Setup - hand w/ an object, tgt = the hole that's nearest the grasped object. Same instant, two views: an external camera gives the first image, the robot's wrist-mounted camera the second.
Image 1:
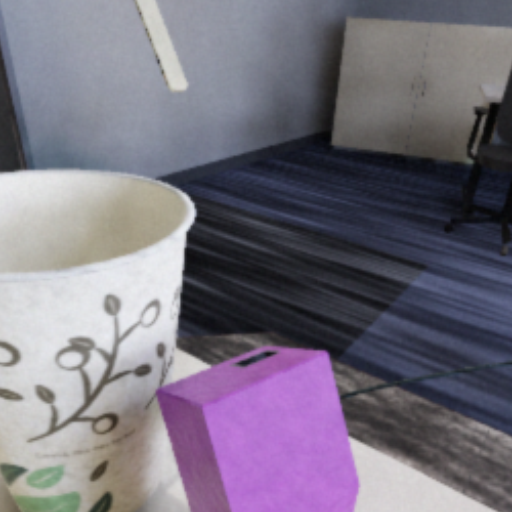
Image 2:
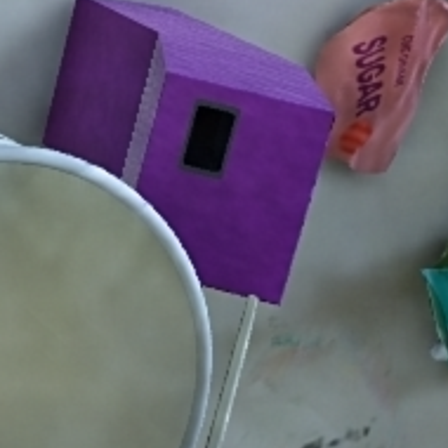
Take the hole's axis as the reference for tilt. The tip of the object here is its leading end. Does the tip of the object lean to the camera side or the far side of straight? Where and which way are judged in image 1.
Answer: It leans to the camera side, by 10°.
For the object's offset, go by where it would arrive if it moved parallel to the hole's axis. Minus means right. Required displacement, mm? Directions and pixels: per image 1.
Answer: -1.5 mm
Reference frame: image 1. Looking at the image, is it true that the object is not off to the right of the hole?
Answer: Yes
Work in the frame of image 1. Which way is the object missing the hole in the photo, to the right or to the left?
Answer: It's missing it to the left.
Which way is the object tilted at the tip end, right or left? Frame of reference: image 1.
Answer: Right
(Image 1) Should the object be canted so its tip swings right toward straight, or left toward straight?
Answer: Left
